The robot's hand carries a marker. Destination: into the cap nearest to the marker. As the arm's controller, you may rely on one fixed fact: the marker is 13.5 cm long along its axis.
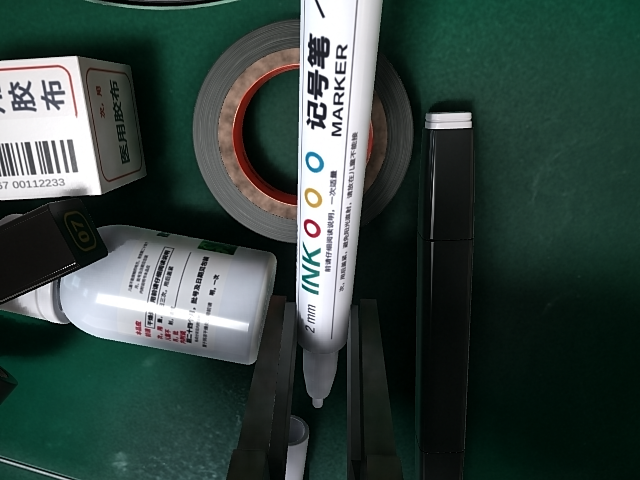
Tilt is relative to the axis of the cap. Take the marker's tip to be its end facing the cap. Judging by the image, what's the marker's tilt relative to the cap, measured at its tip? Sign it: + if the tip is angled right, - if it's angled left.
3°
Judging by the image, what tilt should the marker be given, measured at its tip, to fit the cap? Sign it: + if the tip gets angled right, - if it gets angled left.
-3°
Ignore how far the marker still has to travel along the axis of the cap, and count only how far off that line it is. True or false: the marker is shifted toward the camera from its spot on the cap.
True
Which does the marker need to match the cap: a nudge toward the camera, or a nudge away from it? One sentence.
It needs a nudge away from the camera.
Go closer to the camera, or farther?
Farther.
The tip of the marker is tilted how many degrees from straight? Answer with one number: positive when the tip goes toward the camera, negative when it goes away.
-12°
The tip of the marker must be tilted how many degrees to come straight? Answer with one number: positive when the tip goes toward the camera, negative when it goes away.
+12°
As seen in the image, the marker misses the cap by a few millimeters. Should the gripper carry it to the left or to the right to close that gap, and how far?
To the left, 9 mm
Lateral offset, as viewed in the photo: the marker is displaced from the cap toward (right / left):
Right
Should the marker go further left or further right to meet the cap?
left
